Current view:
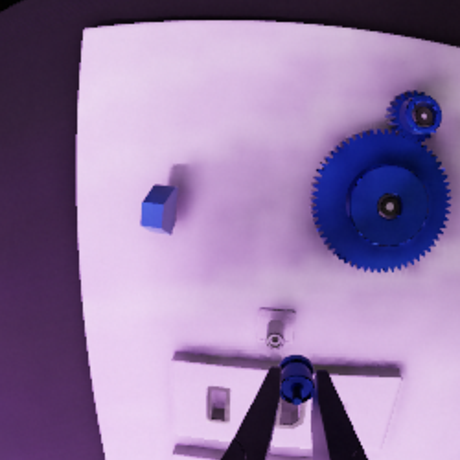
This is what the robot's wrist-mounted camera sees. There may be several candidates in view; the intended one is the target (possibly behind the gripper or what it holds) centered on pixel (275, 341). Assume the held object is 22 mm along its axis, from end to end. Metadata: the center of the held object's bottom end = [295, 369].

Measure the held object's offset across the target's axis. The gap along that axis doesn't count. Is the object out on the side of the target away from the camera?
Yes

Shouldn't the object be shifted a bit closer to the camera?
Yes
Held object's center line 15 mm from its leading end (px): [296, 390]
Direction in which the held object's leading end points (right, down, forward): [0.07, -0.28, 0.96]
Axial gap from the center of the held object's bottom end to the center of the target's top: 0.0193 m
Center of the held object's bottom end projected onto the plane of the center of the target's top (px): [294, 346]
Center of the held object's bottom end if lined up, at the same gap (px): [273, 363]
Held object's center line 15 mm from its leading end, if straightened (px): [296, 390]
